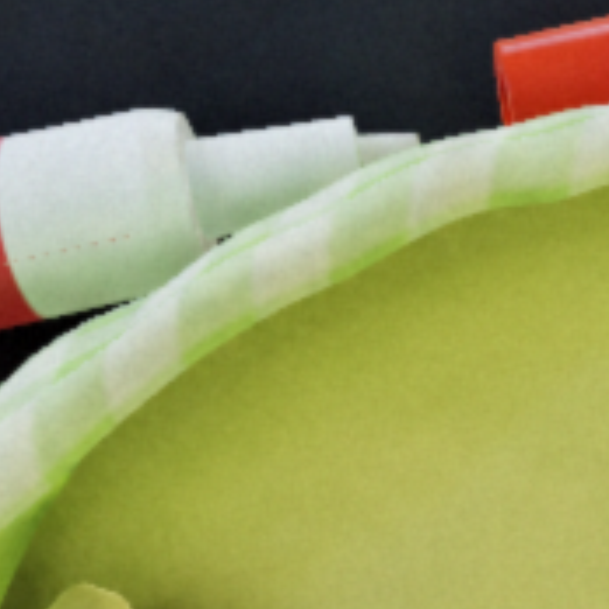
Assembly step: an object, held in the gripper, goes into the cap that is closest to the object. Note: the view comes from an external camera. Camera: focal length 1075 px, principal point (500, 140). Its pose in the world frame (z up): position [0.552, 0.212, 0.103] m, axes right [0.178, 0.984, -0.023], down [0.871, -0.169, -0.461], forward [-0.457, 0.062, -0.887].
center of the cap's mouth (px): (508, 122)
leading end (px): (419, 142)
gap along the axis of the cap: 9 mm
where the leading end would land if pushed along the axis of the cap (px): (507, 127)
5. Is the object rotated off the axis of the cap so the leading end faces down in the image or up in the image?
up
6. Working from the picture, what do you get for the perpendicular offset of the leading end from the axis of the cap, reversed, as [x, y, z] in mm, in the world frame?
[0.6, 0.0, 2.2]
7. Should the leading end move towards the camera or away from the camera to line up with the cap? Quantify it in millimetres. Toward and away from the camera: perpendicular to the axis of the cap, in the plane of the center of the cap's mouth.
Unclear from this view: somewhere between 13 mm towards and 7 mm away. I'd look again from closer, or from another side.
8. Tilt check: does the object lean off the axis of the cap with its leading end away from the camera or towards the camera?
away
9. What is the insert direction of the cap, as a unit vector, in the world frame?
[0.00, 1.00, 0.00]
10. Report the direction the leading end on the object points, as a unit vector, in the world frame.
[-0.07, 1.00, -0.04]
